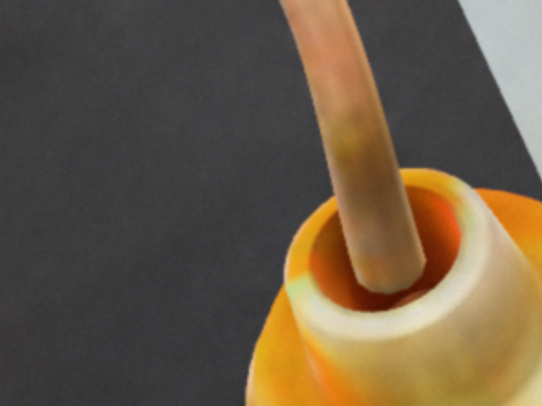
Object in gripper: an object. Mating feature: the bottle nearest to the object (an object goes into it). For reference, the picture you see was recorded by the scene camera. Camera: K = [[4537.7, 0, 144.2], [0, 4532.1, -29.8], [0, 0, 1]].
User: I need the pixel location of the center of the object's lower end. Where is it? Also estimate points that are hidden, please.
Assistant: (392, 269)
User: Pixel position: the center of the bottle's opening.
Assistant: (386, 249)
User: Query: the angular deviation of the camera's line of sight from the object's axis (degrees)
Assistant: 36°
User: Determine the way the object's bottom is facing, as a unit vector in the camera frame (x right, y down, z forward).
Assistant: [0.28, 0.59, 0.76]
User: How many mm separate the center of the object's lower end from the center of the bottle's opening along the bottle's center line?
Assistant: 0 mm
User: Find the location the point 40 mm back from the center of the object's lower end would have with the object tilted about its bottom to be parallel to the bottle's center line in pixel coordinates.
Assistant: (258, 11)
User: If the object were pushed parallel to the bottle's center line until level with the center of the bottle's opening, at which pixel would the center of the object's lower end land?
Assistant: (392, 270)
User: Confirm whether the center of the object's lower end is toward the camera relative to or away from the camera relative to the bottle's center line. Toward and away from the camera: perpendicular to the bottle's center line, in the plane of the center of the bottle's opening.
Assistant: Toward
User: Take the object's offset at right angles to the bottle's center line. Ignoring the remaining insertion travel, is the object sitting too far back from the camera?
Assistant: No.
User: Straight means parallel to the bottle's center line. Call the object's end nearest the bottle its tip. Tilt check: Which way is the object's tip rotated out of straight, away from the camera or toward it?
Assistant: The tip is rotated 4° away from the camera.
